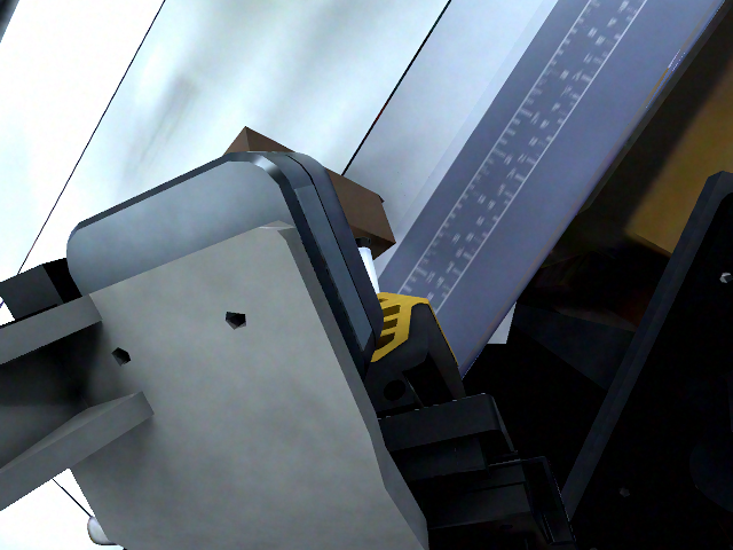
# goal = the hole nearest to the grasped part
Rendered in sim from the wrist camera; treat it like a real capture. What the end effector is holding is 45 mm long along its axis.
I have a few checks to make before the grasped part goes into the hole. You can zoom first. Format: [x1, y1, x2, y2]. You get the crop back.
[300, 190, 420, 310]
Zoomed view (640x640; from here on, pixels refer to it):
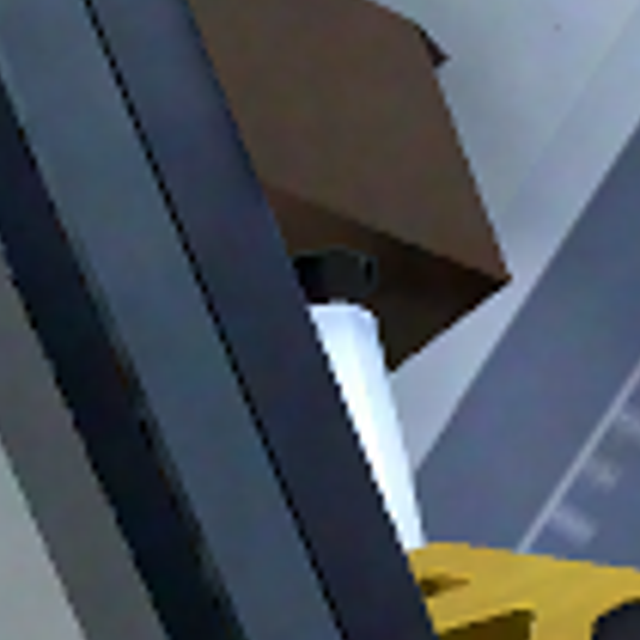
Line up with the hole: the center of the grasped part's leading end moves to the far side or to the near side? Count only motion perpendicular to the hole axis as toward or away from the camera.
Far side
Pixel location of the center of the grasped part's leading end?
(327, 329)
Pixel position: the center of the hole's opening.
(313, 287)
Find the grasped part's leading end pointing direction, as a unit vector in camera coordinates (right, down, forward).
[-0.15, -0.86, 0.49]
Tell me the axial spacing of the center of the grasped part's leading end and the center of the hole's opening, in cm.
0.74 cm
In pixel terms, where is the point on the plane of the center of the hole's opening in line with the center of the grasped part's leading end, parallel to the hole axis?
(306, 260)
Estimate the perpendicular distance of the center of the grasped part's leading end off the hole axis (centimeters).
0.44 cm
